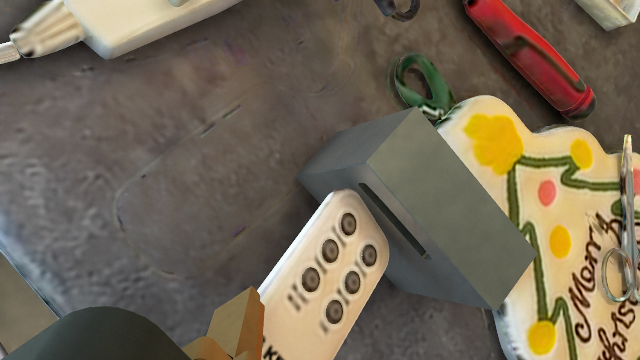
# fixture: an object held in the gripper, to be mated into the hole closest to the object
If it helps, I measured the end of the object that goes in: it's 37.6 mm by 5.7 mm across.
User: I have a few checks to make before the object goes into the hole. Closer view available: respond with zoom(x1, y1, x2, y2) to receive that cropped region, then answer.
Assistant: zoom(190, 60, 490, 360)
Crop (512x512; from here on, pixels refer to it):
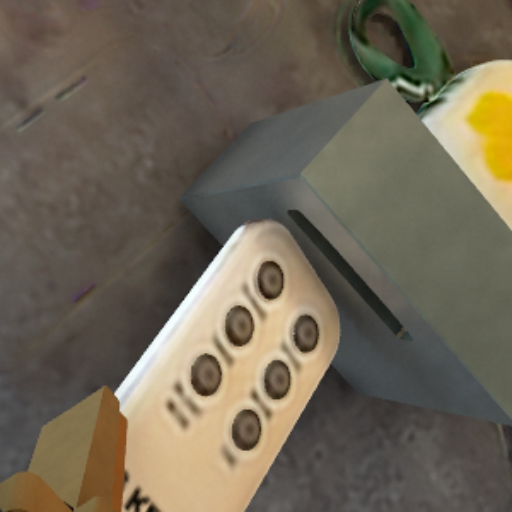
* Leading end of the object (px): (305, 266)
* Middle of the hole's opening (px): (351, 276)
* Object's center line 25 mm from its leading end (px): (249, 350)
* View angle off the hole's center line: 69 degrees
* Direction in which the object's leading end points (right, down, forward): [0.50, -0.64, 0.58]
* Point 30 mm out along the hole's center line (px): (260, 385)
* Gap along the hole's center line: 2 mm
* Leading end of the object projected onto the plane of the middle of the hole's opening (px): (310, 260)

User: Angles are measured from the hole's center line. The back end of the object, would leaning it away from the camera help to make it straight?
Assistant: Yes

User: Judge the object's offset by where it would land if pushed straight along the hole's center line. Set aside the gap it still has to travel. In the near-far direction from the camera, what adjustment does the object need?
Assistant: Move it nearer the camera.

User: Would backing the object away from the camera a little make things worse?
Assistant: Yes

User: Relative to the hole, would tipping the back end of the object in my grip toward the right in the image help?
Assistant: No

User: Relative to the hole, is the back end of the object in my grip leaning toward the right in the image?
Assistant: Yes

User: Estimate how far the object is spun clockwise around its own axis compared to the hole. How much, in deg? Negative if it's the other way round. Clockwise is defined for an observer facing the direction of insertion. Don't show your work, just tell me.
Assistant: +13

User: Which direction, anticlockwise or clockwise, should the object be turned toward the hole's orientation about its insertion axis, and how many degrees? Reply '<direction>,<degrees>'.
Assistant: anticlockwise,13
